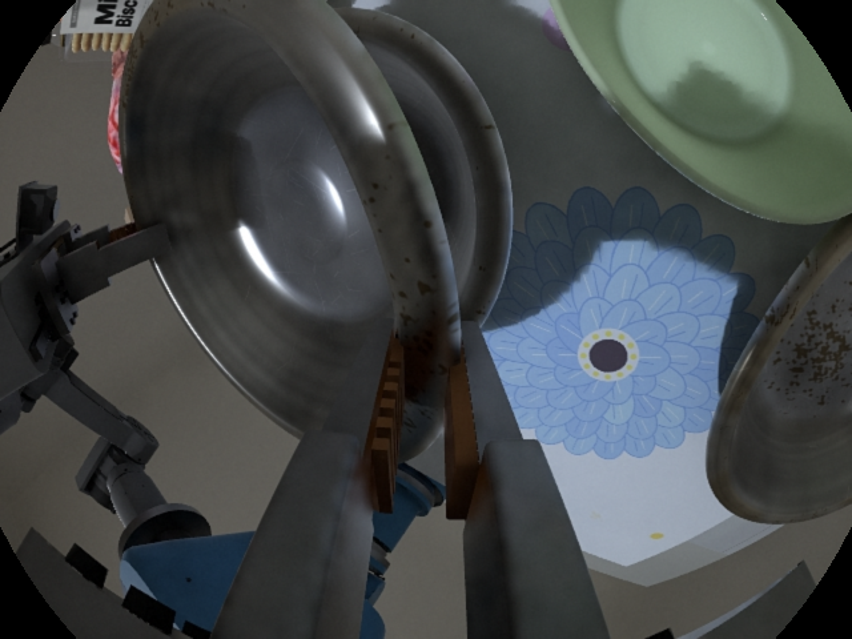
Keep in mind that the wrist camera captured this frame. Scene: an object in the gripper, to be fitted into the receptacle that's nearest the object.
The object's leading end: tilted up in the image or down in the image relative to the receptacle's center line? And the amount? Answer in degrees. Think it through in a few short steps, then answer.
Leading end at [305, 213]
50 mm back along its center line: [206, 267]
If it were straight, that would be at [202, 257]
The difference has a component of 10.7 px down in the image
At about 2.82 px/mm, that's 10.7 / 2.82 = 3.8 mm
Its back end leans asin(3.8 / 50) = 4° that way, so its leading end points up in the image
Answer: 4° up

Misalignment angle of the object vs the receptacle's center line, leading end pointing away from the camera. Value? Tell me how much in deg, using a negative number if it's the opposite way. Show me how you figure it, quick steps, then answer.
If it were straight, the object would be seen about 52° from end-on
It's seen about 53° from end-on
Its back end leans 53 - 52 = 1° away from the camera, so its leading end points towards the camera
Answer: -1

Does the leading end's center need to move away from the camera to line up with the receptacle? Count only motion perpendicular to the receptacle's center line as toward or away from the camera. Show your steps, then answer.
Leading end at [305, 213], receptacle at [307, 212]
Gap along the axis ≈ 7.8 mm
Pushed straight in, it lands at [317, 208]
Its miss has a component of 11.2 px towards the camera
Scale that way ≈ 1.4 px/mm
Offset = 11.2 / 1.4 = 8.0 mm
Answer: Yes

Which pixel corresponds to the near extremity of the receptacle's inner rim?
[474, 164]

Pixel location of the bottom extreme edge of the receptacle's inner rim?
[364, 363]

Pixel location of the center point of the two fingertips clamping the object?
[425, 351]

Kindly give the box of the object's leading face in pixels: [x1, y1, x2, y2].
[240, 94, 406, 313]

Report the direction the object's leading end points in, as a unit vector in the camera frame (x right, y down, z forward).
[0.48, -0.55, 0.68]

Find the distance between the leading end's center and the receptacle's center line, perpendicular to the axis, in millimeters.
8.0
